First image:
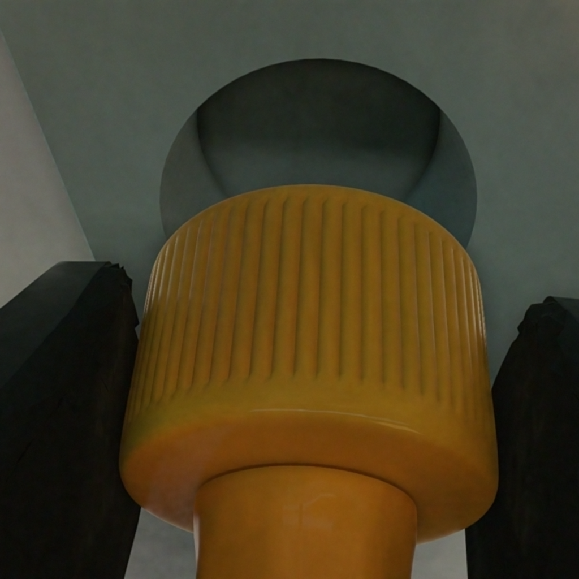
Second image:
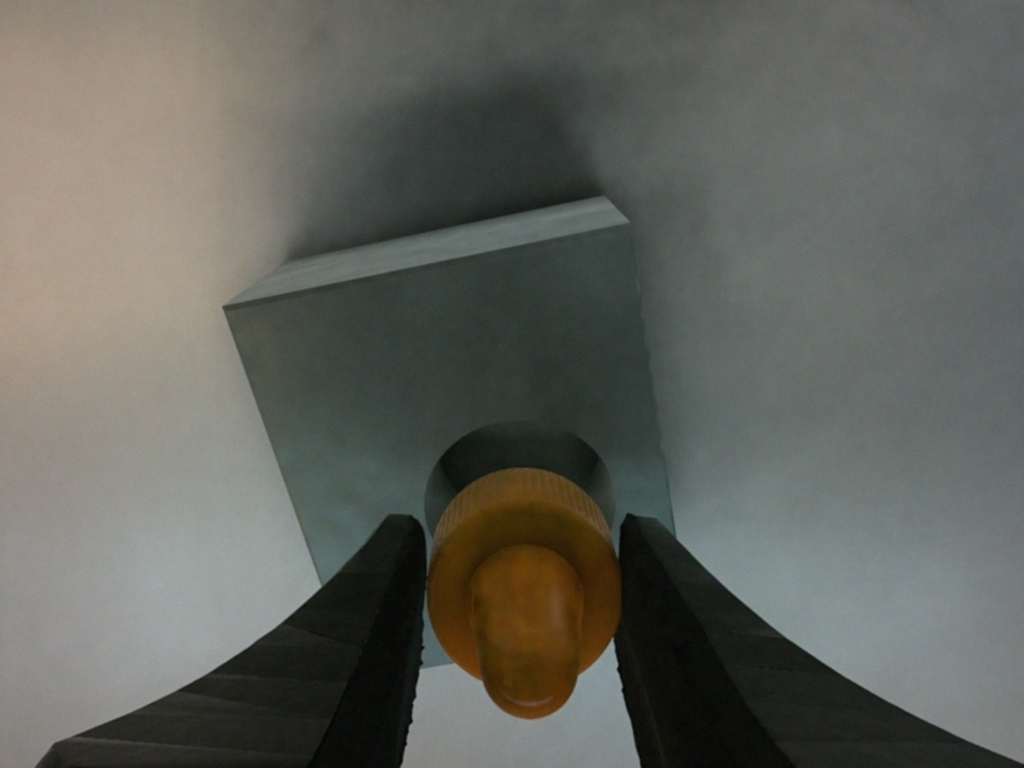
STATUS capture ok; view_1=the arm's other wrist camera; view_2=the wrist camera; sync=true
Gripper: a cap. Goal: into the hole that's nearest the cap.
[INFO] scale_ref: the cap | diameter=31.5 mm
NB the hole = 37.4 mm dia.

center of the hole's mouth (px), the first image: (316, 219)
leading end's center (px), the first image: (313, 301)
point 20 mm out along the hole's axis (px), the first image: (315, 326)
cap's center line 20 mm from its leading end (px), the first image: (305, 504)
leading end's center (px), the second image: (522, 555)
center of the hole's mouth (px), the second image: (520, 507)
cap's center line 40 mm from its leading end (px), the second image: (529, 663)
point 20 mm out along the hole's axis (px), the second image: (521, 567)
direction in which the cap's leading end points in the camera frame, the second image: [-0.01, -0.10, 1.00]
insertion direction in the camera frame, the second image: [0.00, -0.36, 0.93]
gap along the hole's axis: 16.2 mm
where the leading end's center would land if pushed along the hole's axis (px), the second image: (521, 507)
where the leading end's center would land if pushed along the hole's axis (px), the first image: (314, 219)

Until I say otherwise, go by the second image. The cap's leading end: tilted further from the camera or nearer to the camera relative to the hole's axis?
further

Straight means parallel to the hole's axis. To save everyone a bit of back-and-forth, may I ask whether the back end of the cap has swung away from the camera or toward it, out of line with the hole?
Toward

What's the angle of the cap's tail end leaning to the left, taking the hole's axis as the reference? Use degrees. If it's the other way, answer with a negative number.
-1

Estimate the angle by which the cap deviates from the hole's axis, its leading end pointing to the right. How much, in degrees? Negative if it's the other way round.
-1
